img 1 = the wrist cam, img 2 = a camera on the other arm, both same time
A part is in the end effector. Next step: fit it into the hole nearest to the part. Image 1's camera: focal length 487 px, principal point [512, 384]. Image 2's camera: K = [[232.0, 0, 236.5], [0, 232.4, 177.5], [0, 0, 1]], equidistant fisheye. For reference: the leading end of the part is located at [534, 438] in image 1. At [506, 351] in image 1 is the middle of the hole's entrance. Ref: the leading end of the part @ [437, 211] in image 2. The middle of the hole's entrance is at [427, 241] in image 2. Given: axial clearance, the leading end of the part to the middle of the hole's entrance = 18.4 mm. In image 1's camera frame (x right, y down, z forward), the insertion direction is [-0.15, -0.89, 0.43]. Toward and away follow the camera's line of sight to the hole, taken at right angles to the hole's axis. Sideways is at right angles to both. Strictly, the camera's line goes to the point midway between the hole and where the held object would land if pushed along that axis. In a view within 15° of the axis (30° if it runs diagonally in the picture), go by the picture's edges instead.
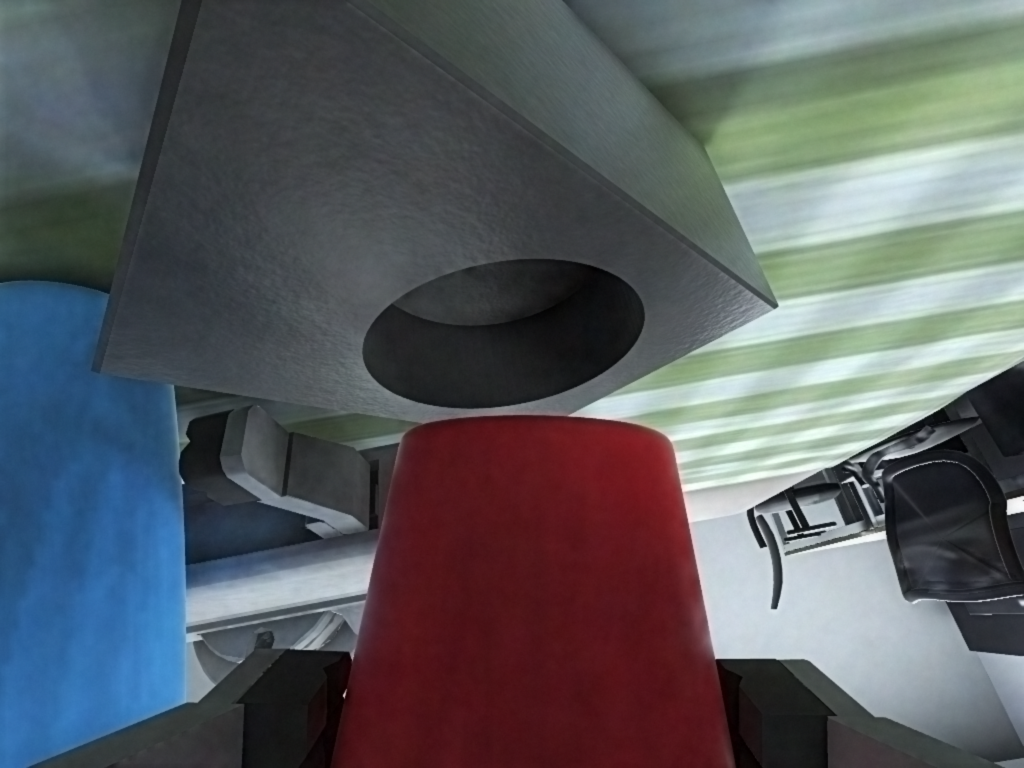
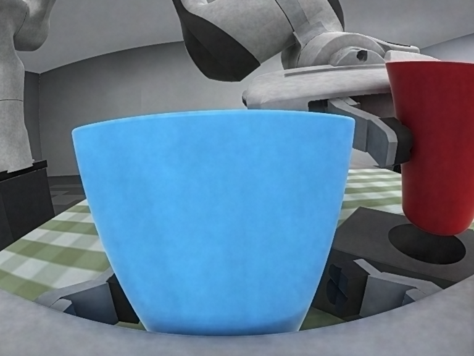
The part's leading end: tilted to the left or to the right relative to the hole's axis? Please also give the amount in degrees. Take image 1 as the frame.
right, 11°

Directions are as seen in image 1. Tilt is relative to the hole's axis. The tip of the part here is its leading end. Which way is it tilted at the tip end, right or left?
right
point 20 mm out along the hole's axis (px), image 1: [522, 448]
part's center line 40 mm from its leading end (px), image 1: [532, 687]
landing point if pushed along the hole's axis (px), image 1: [518, 350]
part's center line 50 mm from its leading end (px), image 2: [449, 126]

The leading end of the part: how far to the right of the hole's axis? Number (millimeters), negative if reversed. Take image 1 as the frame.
2.4

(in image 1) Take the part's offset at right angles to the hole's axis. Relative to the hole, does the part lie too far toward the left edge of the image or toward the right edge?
It lies too far toward the right edge.
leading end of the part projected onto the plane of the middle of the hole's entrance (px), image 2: [430, 240]

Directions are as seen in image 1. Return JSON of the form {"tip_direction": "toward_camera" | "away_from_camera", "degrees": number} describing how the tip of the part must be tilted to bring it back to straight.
{"tip_direction": "away_from_camera", "degrees": 10}

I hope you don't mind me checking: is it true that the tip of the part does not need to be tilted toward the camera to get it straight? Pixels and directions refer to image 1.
Yes
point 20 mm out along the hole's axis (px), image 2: [435, 209]

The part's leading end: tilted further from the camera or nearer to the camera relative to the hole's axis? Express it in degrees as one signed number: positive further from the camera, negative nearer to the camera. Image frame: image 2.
15

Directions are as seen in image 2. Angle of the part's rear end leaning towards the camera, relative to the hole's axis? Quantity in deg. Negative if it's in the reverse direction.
15
